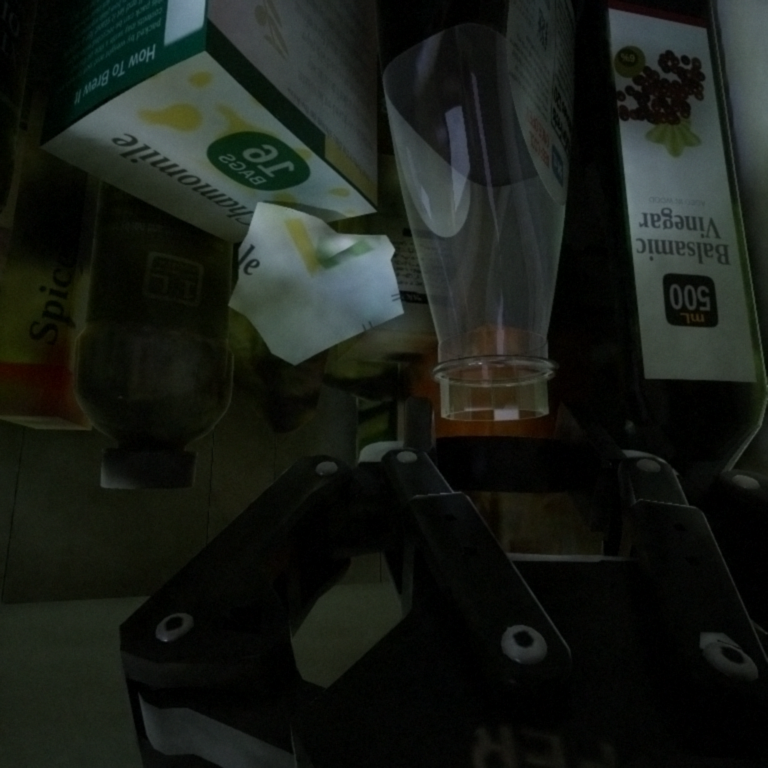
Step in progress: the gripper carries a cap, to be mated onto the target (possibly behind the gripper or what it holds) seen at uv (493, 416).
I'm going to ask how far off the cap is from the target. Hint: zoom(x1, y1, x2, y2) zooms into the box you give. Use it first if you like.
zoom(370, 330, 590, 550)
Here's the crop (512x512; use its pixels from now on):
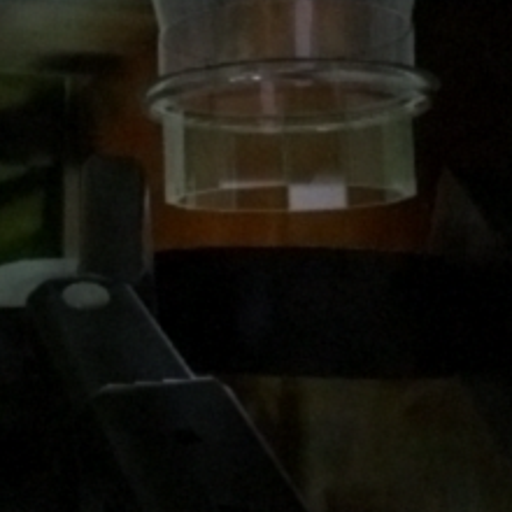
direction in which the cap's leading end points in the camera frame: [0.02, -0.99, 0.16]

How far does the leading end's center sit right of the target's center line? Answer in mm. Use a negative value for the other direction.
0.4
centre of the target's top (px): (287, 200)
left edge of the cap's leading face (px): (145, 254)

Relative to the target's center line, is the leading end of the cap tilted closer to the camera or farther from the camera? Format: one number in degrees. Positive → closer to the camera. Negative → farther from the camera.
1

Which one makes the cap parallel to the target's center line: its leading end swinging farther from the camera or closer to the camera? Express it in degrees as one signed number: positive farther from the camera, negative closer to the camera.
1
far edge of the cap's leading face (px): (292, 262)
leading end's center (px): (292, 254)
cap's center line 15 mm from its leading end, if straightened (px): (295, 372)

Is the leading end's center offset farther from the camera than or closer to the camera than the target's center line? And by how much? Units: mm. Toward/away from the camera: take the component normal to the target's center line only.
Hard to tell from this view: probably between 14.0 mm closer and 2.0 mm closer. A closer look or another angle would help.
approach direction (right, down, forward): [0.01, -0.98, 0.18]
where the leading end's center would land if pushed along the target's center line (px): (290, 194)
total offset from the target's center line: 6.5 mm
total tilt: 1°
